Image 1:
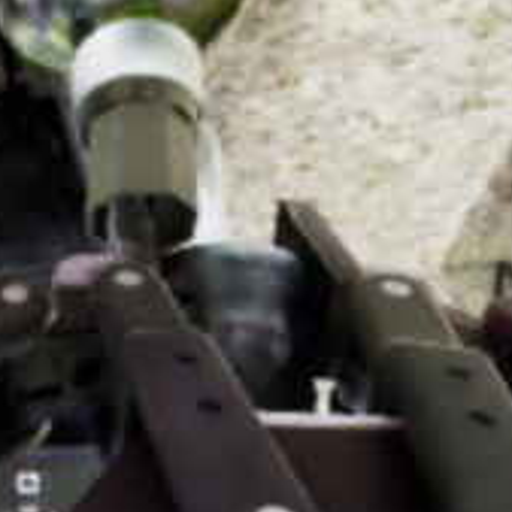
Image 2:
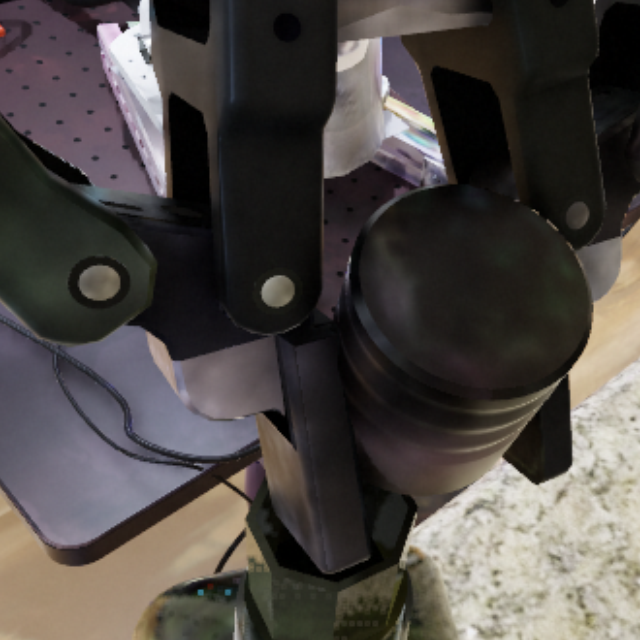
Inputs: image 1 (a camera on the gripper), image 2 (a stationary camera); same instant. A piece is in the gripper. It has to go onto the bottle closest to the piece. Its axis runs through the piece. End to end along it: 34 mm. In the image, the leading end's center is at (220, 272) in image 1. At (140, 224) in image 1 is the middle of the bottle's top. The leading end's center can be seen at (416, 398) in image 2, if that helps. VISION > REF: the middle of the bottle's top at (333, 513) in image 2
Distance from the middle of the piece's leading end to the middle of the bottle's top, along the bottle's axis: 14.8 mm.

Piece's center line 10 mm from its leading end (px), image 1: (224, 320)
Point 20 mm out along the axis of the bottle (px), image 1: (142, 304)
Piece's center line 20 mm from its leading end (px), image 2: (449, 336)
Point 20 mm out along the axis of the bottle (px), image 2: (339, 443)
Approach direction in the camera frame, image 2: [-0.22, 0.63, 0.75]
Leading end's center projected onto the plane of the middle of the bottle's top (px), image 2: (407, 450)
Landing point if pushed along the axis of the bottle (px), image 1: (215, 213)
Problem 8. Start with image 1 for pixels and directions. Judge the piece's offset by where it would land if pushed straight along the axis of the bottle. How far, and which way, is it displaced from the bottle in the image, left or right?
15.9 mm right
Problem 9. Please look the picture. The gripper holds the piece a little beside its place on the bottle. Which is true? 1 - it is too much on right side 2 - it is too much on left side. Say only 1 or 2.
1
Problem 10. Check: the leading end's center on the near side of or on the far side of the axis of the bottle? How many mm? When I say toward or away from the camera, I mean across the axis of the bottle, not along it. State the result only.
2.7 mm to the near side
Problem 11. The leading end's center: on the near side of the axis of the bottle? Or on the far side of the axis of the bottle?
Near side
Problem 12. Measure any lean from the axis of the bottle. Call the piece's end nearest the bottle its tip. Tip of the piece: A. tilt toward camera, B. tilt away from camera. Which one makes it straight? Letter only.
B
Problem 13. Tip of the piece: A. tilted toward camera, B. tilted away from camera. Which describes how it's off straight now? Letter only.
A
